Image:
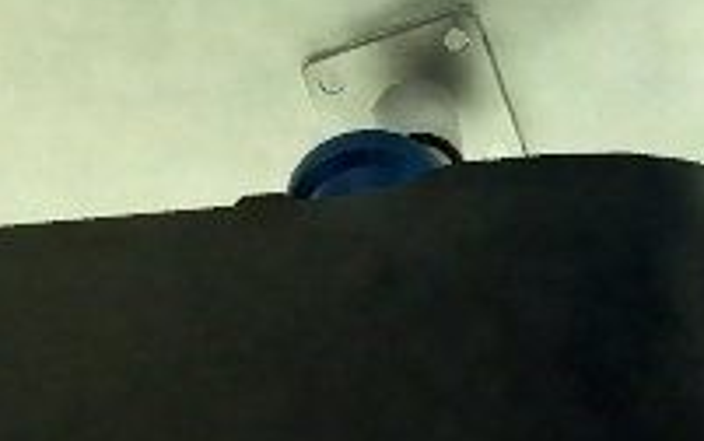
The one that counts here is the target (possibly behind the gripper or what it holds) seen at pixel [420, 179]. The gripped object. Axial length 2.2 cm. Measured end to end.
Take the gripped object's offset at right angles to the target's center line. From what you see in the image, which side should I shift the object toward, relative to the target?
The right

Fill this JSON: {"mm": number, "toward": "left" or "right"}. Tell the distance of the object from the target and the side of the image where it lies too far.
{"mm": 4, "toward": "left"}

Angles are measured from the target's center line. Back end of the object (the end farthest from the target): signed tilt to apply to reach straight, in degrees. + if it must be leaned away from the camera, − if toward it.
-7°
